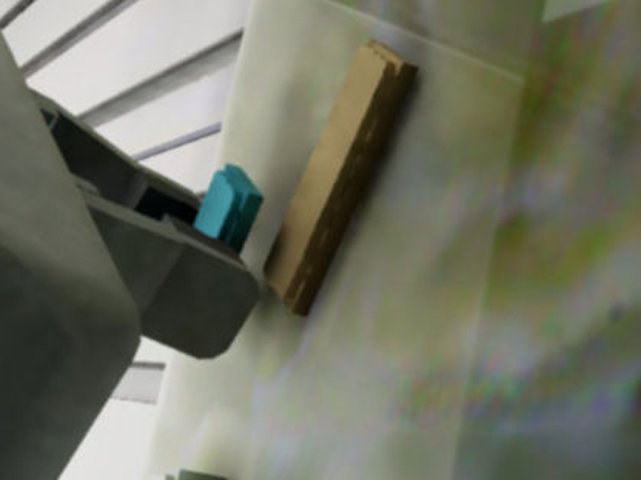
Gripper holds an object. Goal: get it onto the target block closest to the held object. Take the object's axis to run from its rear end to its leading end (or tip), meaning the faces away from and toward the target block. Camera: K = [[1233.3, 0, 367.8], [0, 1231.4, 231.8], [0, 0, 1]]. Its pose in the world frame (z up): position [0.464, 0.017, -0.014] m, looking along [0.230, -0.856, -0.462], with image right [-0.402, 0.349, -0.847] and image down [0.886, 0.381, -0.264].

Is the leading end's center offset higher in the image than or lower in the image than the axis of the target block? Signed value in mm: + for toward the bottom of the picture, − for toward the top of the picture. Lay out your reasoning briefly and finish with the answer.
Leading end at (221, 257), target block at (321, 171)
Gap along the axis ≈ 4.1 mm
Pushed straight on, it lands at (240, 262)
Its miss has a component of 110.1 px toward the bottom of the picture
Scale that way ≈ 5.48 px/mm
Offset = 110.1 / 5.48 = 20.1 mm
Answer: 20.1
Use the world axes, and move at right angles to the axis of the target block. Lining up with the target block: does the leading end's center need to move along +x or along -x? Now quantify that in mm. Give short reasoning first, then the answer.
Move toward the bottom of the picture ≈ -20.1 mm, along [0.96, 0.27, 0.00]
Move to the far side ≈ -23.0 mm, along [0.27, -0.96, 0.00]
x: -20.1 × 0.96 + -23.0 × 0.27 = -25.5 mm
Answer: 25.5 mm -x
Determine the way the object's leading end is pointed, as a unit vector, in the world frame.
[-0.01, -0.01, -1.00]
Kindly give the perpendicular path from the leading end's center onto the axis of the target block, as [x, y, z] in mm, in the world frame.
[-25.6, 16.7, 0.0]
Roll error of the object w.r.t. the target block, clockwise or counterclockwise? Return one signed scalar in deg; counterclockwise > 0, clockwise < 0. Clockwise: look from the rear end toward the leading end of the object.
0
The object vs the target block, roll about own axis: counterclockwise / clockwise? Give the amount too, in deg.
0°
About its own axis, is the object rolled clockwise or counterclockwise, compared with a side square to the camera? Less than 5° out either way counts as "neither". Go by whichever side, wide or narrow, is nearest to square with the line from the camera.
Clockwise
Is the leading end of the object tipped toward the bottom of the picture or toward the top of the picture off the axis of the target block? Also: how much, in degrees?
1° up
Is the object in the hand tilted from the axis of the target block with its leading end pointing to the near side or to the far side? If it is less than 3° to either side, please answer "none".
none
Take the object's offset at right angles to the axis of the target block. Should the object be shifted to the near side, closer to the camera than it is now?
Yes
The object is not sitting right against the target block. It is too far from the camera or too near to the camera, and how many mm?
Too far from the camera, by 23.0 mm.
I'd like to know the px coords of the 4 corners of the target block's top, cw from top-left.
(360, 40), (389, 61), (282, 304), (260, 271)
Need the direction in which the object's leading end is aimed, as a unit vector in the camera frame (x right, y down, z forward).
[0.85, 0.25, 0.47]
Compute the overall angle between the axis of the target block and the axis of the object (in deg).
1
